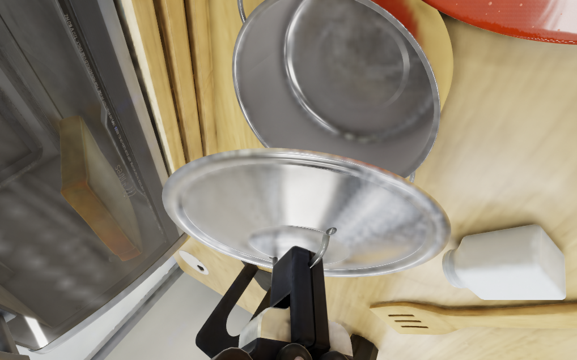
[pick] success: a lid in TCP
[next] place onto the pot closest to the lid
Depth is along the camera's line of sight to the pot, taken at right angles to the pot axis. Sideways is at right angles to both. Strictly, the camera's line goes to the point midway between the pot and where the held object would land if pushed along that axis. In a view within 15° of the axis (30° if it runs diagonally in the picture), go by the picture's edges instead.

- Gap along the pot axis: 62 mm
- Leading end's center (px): (300, 229)
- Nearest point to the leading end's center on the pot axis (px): (258, 185)
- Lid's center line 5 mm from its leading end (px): (298, 239)
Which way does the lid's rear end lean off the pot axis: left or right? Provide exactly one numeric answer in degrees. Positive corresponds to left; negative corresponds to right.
-23
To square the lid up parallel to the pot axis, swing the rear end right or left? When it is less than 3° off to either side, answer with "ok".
Left
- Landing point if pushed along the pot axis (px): (351, 149)
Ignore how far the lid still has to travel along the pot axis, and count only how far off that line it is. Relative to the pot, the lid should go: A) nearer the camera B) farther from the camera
A
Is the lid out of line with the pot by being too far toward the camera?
No
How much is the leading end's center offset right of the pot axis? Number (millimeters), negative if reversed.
27
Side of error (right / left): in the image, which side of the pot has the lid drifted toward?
Right
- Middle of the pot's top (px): (320, 111)
